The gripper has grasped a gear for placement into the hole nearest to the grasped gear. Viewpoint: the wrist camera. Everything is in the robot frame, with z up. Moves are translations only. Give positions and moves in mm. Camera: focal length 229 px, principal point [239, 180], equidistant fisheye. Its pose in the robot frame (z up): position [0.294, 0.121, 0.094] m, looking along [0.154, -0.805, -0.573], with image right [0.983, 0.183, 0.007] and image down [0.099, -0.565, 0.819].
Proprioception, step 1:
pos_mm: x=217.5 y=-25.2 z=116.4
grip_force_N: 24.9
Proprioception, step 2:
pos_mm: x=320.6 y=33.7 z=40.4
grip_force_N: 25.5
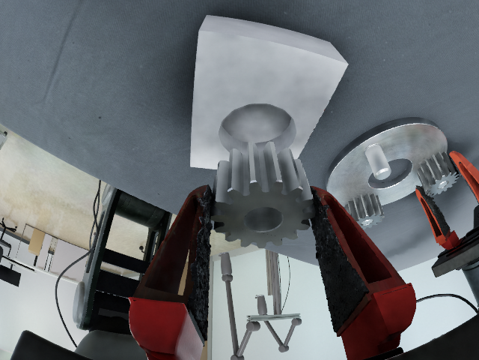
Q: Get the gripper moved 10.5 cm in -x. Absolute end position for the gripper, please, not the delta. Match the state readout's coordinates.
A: x=215.6 y=33.7 z=40.4
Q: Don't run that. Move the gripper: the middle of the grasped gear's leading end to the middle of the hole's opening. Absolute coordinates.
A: x=321.6 y=33.3 z=10.0
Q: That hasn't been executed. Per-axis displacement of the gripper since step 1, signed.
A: x=103.1 y=58.9 z=-76.0
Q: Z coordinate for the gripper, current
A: 40.4
